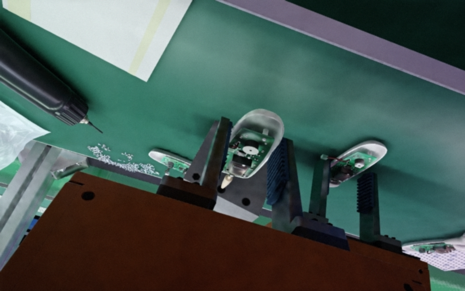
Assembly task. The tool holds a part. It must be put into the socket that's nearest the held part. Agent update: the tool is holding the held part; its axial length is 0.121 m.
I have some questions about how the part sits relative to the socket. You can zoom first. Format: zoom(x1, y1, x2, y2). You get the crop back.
zoom(170, 140, 270, 240)
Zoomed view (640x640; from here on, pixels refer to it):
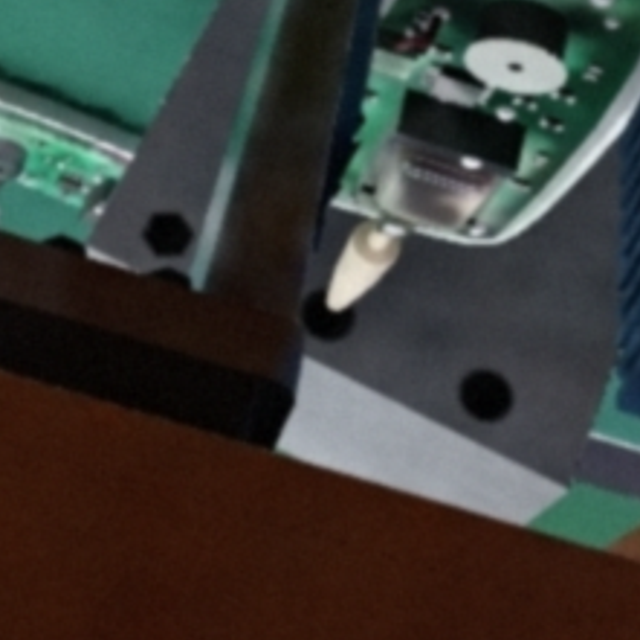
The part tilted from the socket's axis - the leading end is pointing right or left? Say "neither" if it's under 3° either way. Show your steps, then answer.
Leading end at (335, 302)
50 mm back along its center line: (427, 168)
If it were straight, that would be at (425, 166)
The difference has a component of 1.5 px right
At about 7.9 px/mm, that's 1.5 / 7.9 = 0.2 mm
Its tail end leans asin(0.2 / 50) = 0° that way
Answer: neither
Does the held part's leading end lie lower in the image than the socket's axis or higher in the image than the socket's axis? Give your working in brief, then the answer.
Leading end at (335, 302), socket at (327, 315)
Gap along the axis ≈ 10.3 mm
Pushed straight in, it lands at (320, 325)
Its miss has a component of 10.6 px down in the image
Scale that way ≈ 6.4 px/mm
Offset = 10.6 / 6.4 = 1.7 mm
Answer: lower
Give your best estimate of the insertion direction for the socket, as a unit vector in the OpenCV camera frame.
[-0.25, 0.45, 0.86]
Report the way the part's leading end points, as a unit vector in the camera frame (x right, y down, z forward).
[-0.25, 0.45, 0.86]
